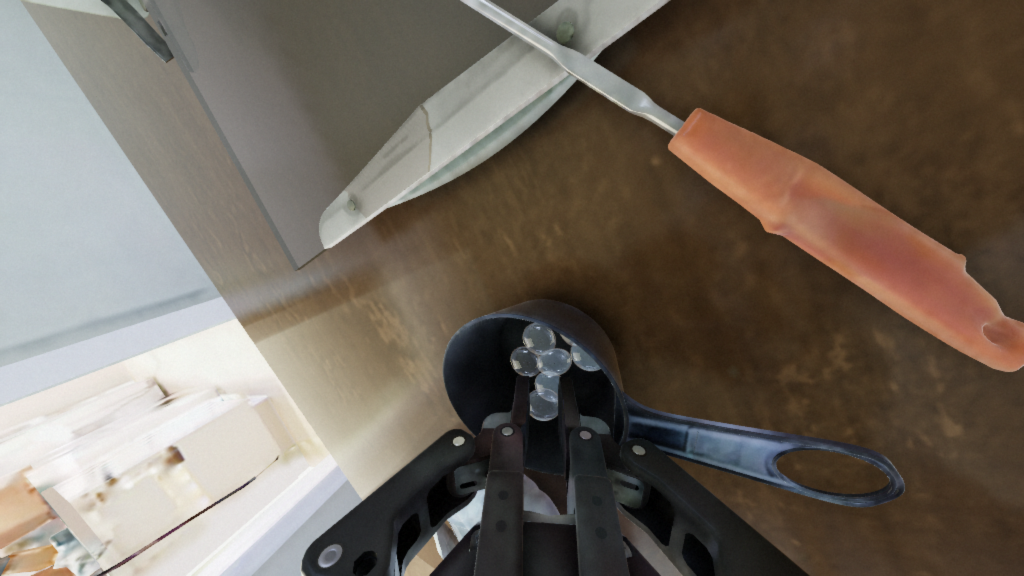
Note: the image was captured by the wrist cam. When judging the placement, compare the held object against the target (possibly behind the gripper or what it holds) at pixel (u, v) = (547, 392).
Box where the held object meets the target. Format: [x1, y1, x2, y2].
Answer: [480, 350, 580, 450]
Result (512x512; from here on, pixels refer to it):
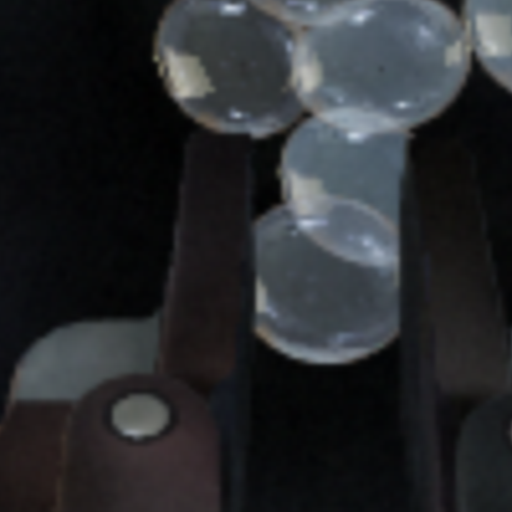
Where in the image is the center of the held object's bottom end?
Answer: (324,257)
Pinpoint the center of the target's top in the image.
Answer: (345,217)
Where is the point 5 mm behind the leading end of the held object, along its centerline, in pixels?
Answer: (325,289)
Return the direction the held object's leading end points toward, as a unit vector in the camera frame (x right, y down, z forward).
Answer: [0.08, -0.33, 0.94]
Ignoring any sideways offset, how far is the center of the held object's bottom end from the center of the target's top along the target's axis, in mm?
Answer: 6.8 mm
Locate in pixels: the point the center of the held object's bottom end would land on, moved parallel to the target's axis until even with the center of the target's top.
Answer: (345,217)
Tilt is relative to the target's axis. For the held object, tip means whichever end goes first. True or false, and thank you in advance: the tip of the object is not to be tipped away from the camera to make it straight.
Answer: True
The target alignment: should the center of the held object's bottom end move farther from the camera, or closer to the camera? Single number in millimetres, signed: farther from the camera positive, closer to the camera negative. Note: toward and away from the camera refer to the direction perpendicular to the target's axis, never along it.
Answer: 0.0
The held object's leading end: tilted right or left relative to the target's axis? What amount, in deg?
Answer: left, 18.0°
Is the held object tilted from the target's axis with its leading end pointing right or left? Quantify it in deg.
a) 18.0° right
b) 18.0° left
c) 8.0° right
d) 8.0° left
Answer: b
